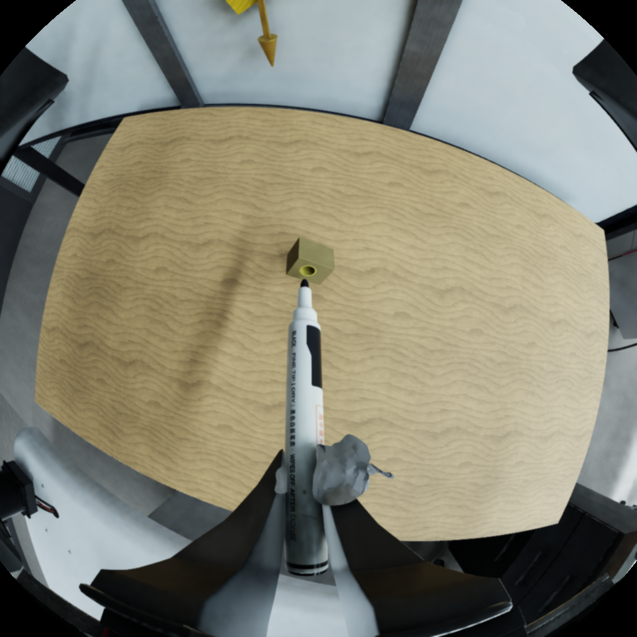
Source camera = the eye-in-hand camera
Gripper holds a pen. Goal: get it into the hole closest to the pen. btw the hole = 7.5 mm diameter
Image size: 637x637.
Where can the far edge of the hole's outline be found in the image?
(307, 275)

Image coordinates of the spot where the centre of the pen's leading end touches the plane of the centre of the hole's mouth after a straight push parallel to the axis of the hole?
(304, 270)

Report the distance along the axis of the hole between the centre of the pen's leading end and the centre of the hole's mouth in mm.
6 mm

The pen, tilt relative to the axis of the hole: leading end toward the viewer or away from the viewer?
Away

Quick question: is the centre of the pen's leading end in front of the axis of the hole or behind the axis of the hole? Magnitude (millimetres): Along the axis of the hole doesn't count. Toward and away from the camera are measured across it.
0 mm

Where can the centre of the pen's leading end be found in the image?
(304, 279)

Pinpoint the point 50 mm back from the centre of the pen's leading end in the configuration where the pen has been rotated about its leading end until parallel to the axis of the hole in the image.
(303, 375)

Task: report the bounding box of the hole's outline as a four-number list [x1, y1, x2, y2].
[300, 266, 315, 275]

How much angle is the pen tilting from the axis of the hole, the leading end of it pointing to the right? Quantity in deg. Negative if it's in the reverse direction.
0

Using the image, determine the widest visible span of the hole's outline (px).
14 px

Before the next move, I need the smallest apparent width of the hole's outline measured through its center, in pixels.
9 px

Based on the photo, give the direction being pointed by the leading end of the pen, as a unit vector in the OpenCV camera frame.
[-0.02, -0.85, 0.53]
